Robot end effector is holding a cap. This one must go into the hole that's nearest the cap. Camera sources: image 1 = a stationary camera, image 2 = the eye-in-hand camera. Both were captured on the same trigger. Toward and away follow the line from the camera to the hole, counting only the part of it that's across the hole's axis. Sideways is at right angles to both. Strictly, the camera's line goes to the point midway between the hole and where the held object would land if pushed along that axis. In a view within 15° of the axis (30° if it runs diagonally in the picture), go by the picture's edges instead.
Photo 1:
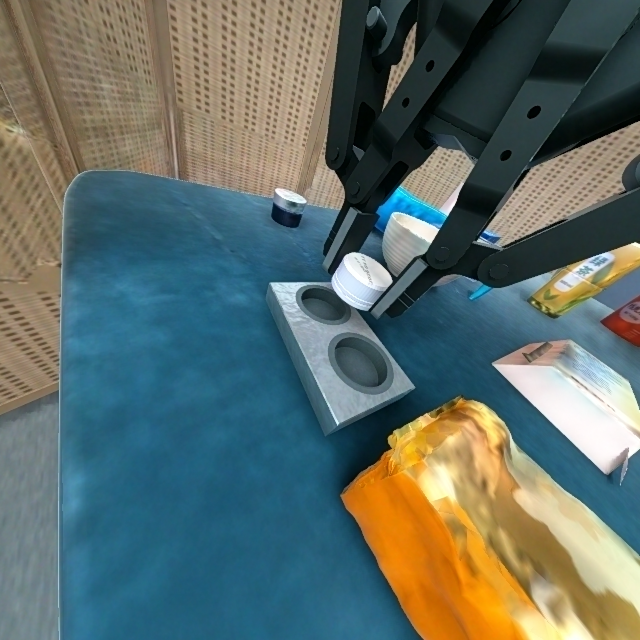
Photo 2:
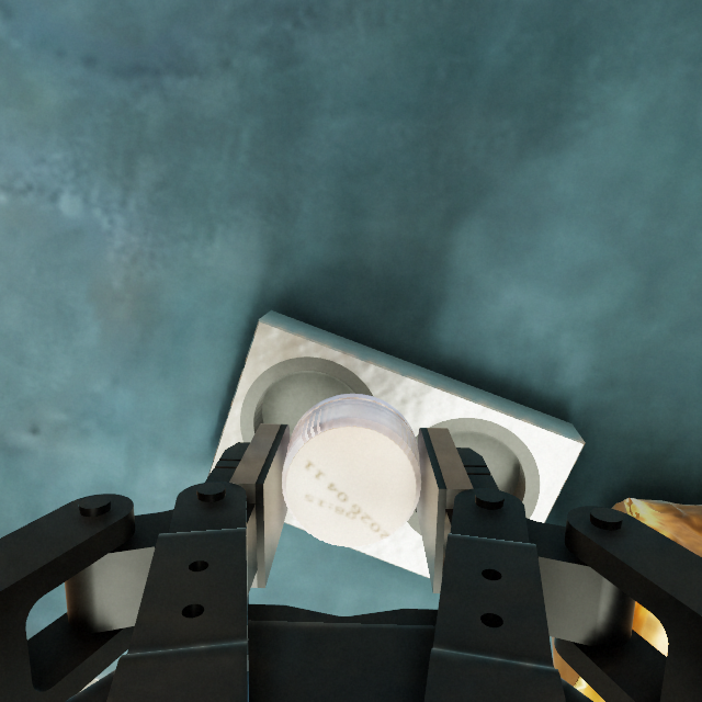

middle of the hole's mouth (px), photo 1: (324, 303)
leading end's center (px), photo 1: (355, 291)
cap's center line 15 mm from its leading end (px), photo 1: (368, 272)
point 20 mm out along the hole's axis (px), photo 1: (335, 280)
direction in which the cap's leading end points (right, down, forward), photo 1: [-0.41, 0.63, 0.66]
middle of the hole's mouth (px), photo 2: (310, 426)
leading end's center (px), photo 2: (353, 455)
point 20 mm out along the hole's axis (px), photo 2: (296, 453)
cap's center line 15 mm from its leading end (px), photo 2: (352, 481)
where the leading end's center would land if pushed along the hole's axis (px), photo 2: (361, 424)
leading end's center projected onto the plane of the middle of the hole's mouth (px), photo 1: (340, 316)
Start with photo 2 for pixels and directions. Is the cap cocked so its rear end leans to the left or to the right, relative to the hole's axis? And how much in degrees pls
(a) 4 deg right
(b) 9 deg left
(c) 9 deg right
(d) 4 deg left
a
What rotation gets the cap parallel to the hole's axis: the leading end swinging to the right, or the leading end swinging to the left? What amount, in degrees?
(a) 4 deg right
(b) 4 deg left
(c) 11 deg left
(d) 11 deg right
a
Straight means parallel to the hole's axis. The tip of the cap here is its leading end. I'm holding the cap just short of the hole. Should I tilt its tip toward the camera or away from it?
Toward the camera.
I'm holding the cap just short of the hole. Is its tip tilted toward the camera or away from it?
Away from the camera.
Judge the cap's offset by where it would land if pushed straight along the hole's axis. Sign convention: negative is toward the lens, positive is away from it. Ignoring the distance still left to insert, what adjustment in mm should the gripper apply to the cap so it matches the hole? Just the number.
6
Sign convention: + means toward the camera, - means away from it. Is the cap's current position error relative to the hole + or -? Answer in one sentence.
The error is +.
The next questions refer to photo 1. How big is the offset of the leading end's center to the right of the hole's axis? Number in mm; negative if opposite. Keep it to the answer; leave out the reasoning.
14
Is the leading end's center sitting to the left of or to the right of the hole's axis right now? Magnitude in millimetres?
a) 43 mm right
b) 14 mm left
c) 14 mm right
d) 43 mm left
c
